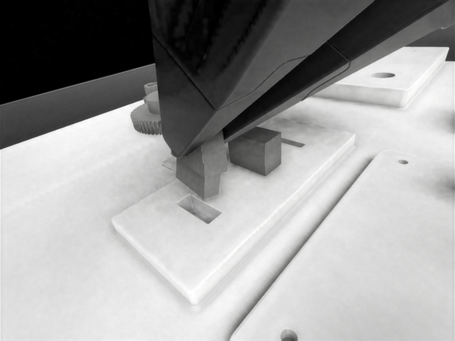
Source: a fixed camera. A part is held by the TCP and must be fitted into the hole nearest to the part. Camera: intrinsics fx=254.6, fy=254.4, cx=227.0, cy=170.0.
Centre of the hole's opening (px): (198, 207)
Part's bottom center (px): (196, 185)
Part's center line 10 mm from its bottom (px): (198, 160)
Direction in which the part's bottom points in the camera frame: [-0.11, 0.90, 0.42]
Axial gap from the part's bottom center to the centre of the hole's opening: 9.6 mm
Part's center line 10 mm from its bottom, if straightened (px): (191, 162)
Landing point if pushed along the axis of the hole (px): (200, 205)
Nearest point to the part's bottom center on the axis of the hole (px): (193, 187)

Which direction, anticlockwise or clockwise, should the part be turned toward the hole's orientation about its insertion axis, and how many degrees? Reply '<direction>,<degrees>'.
anticlockwise,7

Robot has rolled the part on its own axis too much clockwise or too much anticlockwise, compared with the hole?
clockwise

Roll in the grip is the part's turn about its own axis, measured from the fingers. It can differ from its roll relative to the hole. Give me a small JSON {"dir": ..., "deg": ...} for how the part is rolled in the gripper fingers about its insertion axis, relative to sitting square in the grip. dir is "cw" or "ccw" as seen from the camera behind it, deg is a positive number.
{"dir": "cw", "deg": 6}

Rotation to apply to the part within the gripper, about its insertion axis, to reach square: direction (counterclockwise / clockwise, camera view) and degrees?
counterclockwise, 6°

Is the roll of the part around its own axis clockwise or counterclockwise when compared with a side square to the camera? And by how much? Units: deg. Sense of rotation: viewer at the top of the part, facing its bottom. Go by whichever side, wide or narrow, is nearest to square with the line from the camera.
36° counterclockwise

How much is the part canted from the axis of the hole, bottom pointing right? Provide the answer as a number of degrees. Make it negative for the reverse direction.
-14

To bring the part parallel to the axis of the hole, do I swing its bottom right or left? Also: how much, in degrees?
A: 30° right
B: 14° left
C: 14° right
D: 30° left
C

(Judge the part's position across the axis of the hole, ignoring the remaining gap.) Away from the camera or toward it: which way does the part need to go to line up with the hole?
toward

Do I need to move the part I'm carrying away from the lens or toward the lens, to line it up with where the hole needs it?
I need to move it toward the lens.

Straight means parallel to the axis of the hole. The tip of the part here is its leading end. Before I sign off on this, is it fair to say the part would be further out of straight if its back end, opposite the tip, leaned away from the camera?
Yes
